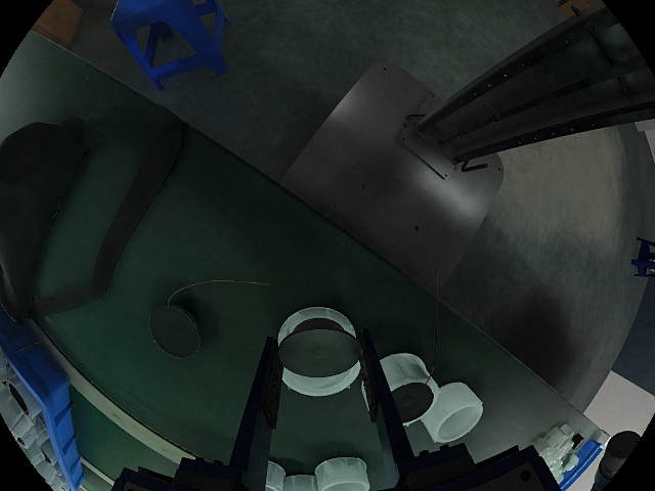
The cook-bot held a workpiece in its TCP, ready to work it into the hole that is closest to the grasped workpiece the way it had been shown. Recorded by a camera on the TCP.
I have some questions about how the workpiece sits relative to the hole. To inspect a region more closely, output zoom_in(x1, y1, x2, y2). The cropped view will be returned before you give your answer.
zoom_in(170, 200, 400, 430)
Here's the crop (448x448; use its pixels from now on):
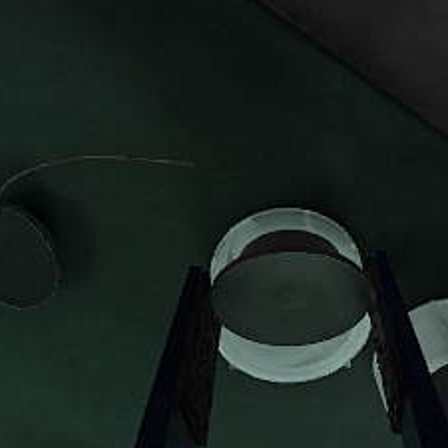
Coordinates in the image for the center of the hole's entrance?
x=291, y=323
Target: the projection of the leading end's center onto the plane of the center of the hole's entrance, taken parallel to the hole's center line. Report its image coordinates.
x=288, y=253
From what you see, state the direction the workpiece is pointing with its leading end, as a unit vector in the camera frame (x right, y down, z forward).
[-0.06, -0.48, 0.88]
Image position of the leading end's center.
x=289, y=260
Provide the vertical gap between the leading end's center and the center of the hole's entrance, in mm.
5 mm
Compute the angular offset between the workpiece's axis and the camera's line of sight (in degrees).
49°
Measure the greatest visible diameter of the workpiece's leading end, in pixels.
96 px
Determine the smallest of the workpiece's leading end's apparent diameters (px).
63 px
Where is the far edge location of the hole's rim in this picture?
x=297, y=372
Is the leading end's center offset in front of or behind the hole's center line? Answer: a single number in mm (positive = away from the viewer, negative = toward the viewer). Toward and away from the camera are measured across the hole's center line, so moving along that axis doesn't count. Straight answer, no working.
-30
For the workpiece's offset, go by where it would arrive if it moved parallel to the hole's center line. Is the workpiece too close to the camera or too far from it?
Too close
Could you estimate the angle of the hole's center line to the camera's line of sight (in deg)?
35°
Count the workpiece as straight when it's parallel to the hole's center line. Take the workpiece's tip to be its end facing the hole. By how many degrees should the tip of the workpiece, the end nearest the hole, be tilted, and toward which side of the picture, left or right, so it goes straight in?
3° to the left
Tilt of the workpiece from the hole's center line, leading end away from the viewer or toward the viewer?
toward
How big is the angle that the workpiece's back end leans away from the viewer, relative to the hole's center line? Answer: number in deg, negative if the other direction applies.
+21
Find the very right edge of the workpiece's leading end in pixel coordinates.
x=337, y=256
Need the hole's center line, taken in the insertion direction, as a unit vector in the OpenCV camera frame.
[-0.09, -0.13, 0.99]
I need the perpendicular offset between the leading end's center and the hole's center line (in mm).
30 mm
